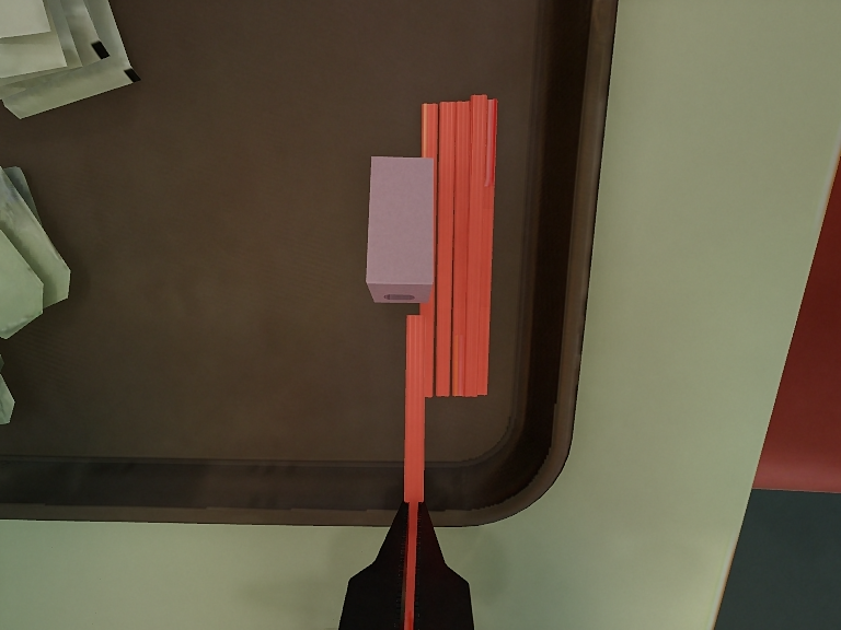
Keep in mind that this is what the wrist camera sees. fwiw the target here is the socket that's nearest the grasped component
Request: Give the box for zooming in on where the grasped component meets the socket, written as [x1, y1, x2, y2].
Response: [340, 290, 460, 410]
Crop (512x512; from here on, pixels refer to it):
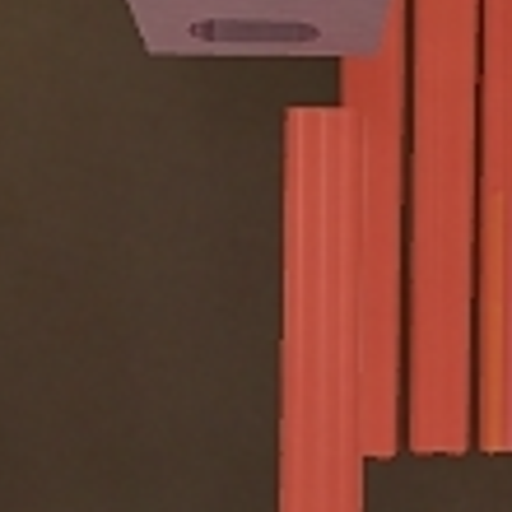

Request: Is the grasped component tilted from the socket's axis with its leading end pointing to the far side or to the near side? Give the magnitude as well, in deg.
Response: 5° to the near side

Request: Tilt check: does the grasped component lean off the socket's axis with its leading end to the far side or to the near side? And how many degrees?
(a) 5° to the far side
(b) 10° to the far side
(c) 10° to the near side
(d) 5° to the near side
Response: d

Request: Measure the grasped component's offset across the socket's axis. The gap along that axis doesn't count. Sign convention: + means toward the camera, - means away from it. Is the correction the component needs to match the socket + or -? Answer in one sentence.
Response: The correction is +.

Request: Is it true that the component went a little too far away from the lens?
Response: Yes

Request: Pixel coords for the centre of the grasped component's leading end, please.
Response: (325, 110)

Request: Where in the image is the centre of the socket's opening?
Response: (254, 32)

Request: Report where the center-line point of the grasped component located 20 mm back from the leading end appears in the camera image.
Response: (322, 349)

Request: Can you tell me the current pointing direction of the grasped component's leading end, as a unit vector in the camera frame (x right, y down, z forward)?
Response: [0.01, -0.99, 0.13]

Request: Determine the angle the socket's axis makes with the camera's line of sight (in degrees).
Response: 75

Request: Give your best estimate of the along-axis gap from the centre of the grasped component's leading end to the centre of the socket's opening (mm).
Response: 5.0

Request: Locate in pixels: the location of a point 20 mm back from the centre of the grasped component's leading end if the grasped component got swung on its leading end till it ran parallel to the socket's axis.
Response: (323, 349)

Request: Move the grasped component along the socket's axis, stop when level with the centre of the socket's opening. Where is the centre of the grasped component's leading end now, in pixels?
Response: (326, 53)

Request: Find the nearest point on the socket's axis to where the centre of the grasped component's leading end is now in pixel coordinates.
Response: (252, 92)
